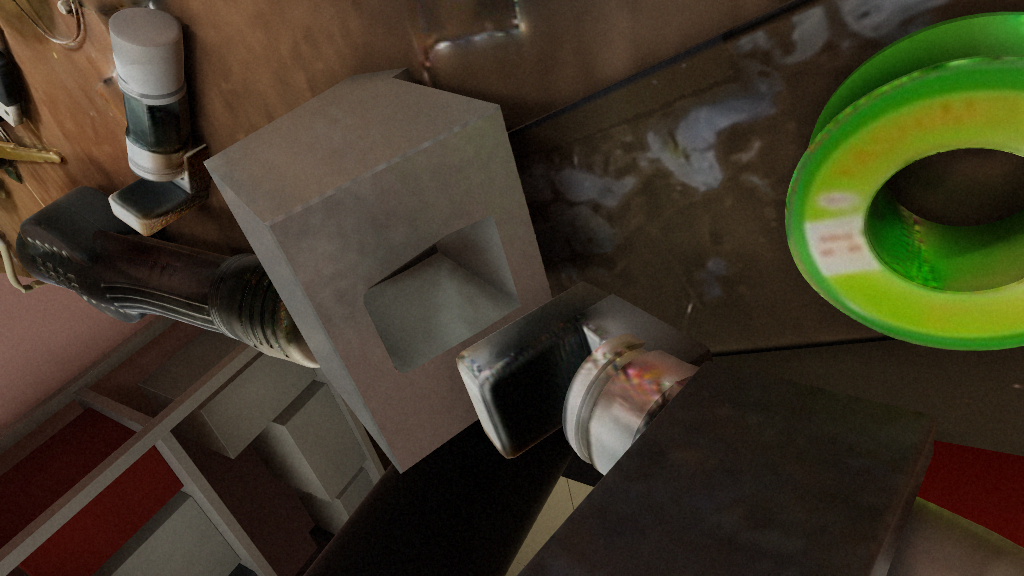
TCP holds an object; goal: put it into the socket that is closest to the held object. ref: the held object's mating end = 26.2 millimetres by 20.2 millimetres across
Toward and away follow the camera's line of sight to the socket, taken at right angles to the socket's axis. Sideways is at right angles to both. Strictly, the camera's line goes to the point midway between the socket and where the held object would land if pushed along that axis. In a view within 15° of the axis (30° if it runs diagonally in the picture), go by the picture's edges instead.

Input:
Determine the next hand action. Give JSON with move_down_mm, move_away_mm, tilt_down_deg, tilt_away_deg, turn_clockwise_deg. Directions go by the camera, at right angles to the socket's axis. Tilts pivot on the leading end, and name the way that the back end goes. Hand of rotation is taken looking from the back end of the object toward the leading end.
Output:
{"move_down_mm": 0.3, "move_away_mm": -3.3, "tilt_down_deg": 0, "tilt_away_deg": 6, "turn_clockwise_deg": -2}
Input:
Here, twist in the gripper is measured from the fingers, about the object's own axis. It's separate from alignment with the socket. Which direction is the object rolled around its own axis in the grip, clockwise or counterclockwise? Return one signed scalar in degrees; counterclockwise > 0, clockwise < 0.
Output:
-1
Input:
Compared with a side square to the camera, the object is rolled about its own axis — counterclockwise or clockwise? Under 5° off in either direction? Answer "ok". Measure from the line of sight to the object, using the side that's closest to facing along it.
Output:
clockwise
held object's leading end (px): (530, 357)
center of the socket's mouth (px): (446, 297)
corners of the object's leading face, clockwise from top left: (449, 352), (578, 278), (599, 361), (482, 435)
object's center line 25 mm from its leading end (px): (624, 427)
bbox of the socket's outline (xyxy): [363, 214, 518, 371]
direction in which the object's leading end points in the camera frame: [-0.50, -0.30, 0.81]
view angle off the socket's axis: 37°
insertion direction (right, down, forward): [-0.56, -0.35, 0.75]
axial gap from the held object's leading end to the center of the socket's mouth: 0.0246 m
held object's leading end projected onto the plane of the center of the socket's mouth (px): (457, 303)
